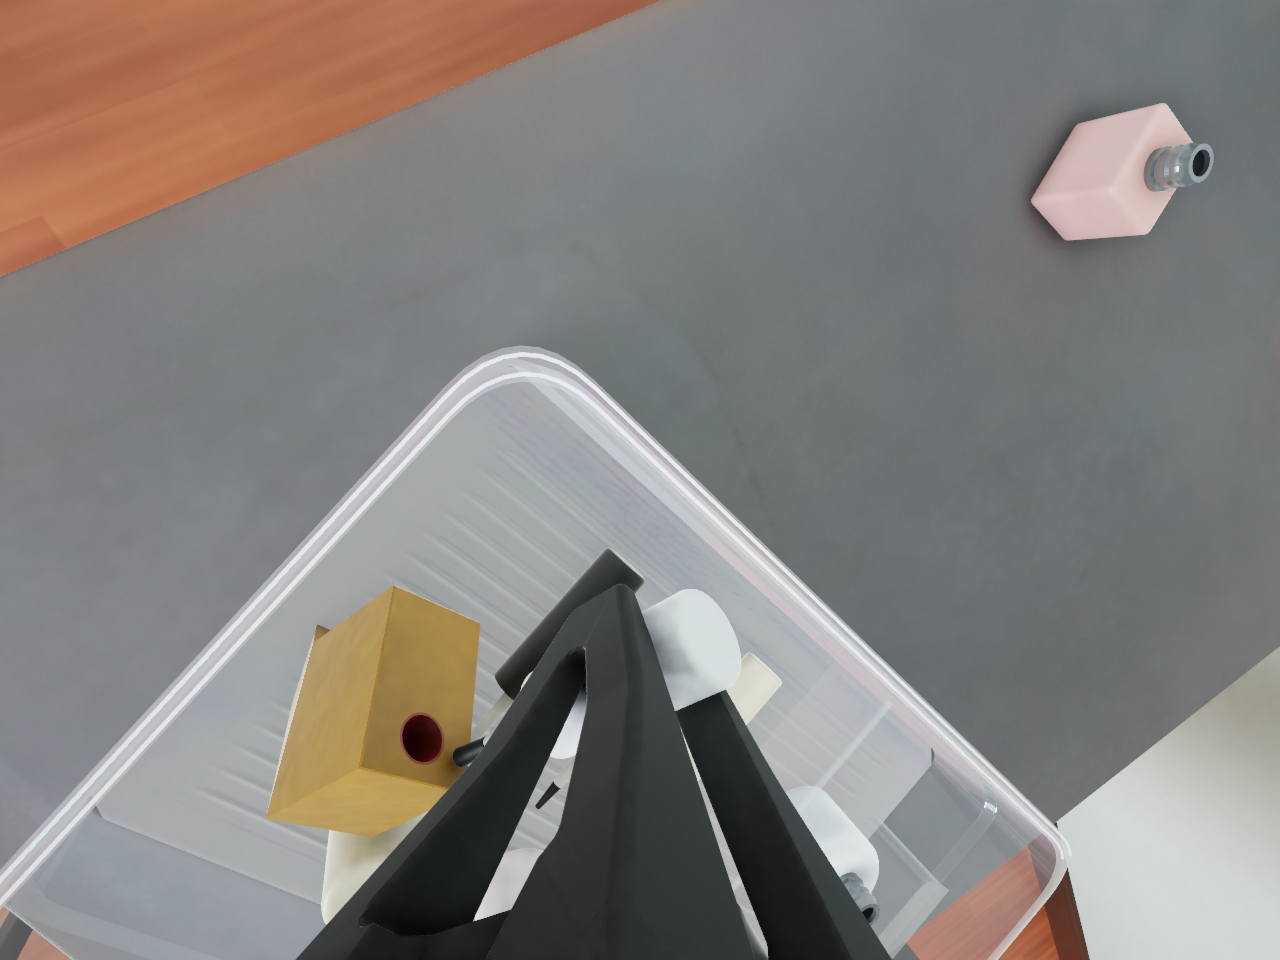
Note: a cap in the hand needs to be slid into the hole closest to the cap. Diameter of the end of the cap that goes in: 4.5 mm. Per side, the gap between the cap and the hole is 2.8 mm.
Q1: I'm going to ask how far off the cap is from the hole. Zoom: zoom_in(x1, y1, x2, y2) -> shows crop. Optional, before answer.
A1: zoom_in(380, 640, 560, 820)
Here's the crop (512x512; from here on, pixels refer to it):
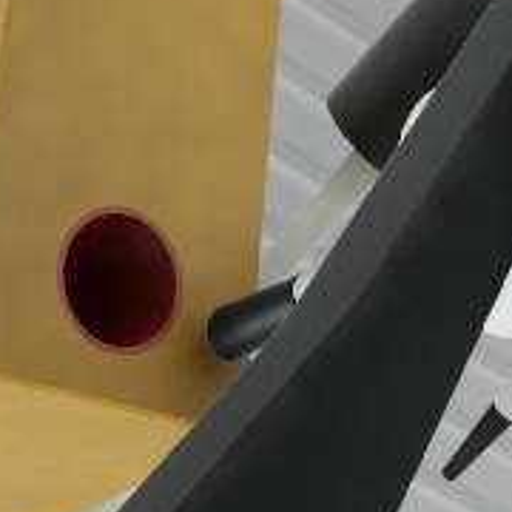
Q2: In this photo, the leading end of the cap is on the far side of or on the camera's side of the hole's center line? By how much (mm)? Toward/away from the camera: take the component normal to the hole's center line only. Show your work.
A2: Leading end at (229, 333), hole at (121, 279)
Gap along the axis ≈ 1.8 mm
Pushed straight in, it lands at (215, 340)
Its miss has a component of 64.7 px away from the camera
Scale that way ≈ 10.62 px/mm
Offset = 64.7 / 10.62 = 6.1 mm
So: 6.1 mm to the far side
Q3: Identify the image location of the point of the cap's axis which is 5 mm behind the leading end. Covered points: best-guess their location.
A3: (269, 314)
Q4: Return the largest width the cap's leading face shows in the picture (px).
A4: 60
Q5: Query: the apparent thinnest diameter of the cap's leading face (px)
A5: 47
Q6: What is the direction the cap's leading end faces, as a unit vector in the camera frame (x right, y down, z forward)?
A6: [-0.74, 0.49, 0.46]
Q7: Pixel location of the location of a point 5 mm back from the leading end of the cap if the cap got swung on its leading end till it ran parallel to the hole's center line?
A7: (270, 313)
